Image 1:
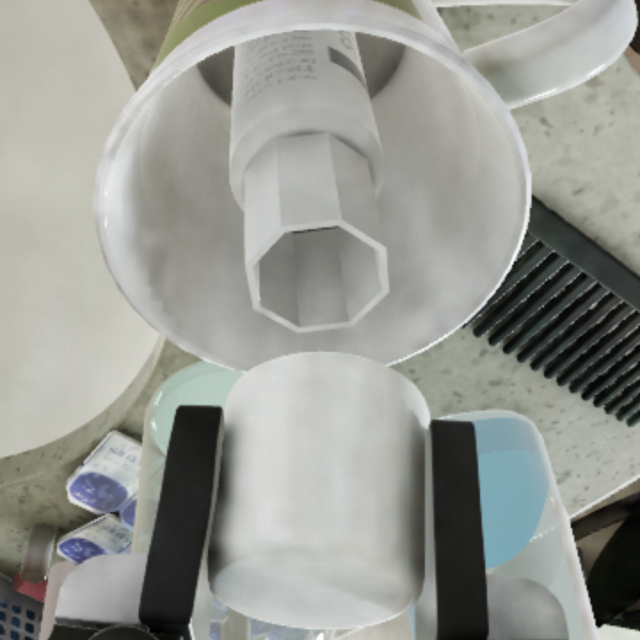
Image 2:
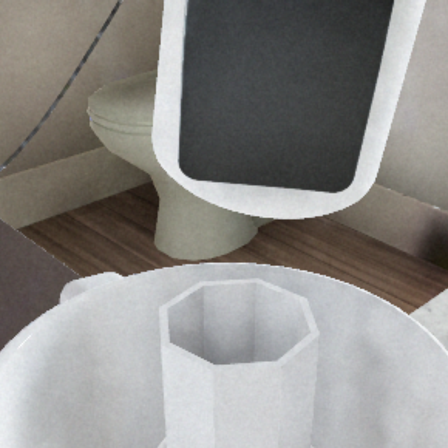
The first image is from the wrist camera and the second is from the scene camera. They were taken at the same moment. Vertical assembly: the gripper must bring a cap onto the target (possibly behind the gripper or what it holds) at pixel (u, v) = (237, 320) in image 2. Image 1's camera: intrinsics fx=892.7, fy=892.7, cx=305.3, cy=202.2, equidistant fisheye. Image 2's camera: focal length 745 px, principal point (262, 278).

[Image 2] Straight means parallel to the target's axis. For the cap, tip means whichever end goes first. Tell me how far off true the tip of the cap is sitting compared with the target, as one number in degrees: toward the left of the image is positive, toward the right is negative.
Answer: 7.2°
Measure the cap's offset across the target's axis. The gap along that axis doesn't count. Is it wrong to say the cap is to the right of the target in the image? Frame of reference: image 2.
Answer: No
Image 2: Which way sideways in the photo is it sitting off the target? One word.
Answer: right
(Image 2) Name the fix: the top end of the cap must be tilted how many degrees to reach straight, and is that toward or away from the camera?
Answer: 7.5 degrees away from the camera
